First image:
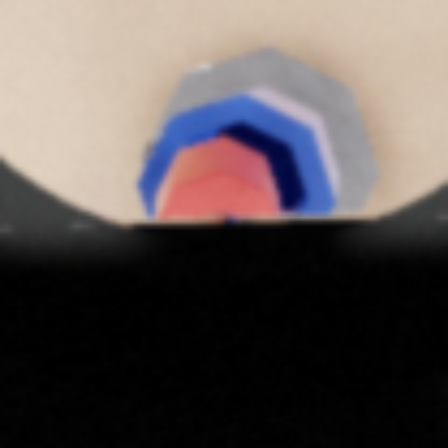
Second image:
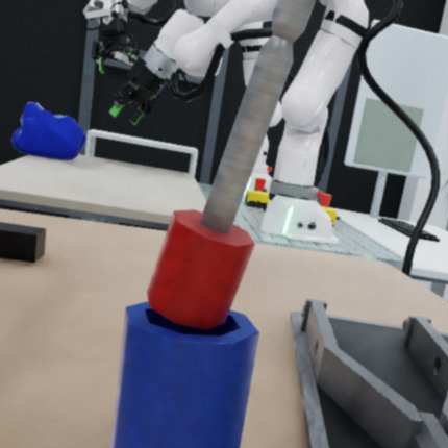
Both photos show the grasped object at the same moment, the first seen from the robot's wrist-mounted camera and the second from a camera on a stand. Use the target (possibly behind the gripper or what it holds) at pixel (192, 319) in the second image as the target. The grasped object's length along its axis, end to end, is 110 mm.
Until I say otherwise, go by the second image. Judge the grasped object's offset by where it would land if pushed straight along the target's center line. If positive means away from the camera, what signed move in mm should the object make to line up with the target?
+1.6 mm
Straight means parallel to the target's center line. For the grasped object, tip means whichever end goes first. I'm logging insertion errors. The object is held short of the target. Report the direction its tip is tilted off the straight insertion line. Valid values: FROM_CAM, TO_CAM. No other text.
FROM_CAM
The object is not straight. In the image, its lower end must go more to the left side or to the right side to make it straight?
right
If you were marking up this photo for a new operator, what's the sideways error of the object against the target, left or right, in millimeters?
Left, 2.0 mm
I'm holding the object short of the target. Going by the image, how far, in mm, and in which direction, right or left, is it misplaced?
2.0 mm, left
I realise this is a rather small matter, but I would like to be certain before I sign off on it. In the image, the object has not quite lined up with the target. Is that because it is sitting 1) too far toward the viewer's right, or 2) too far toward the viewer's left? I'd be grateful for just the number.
2
